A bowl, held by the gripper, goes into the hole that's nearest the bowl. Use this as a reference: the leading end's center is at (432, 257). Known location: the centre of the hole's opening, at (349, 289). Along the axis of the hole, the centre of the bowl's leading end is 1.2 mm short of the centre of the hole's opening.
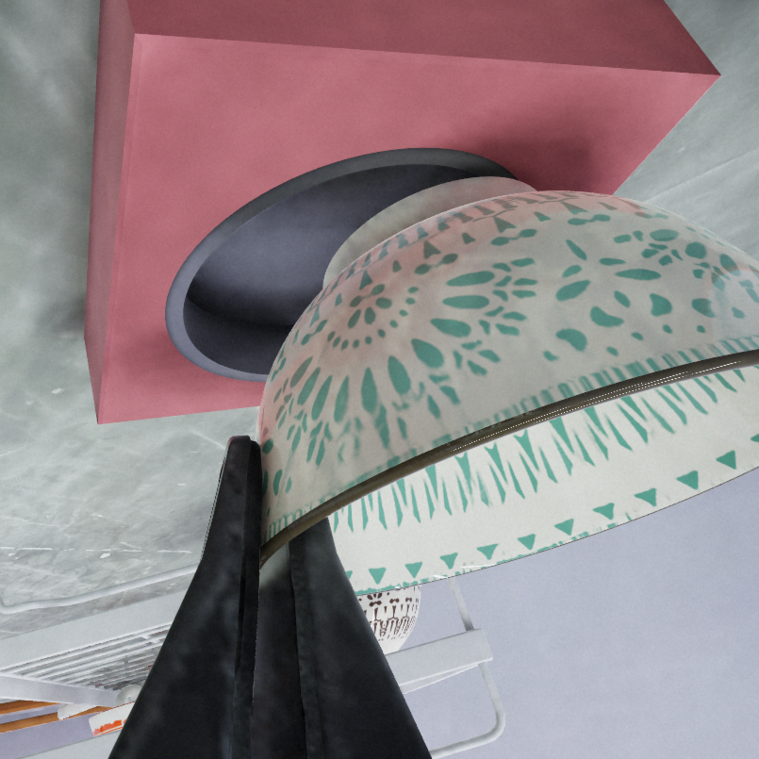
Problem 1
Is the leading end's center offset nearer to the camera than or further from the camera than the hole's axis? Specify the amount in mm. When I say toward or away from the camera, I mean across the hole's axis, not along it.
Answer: nearer, 0.8 mm
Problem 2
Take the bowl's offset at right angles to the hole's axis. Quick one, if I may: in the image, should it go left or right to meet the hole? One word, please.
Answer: left
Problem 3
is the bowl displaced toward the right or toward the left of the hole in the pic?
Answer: toward the right
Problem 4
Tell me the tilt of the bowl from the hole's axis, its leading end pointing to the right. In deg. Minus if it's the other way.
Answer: +0.4
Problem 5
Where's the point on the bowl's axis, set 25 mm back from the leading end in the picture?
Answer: (470, 348)
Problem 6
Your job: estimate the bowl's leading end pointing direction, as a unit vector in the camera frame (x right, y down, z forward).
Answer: [-0.24, -0.87, 0.43]
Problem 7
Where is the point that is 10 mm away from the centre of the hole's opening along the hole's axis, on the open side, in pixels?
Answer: (361, 324)
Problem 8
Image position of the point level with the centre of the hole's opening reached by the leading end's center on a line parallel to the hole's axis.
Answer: (430, 253)
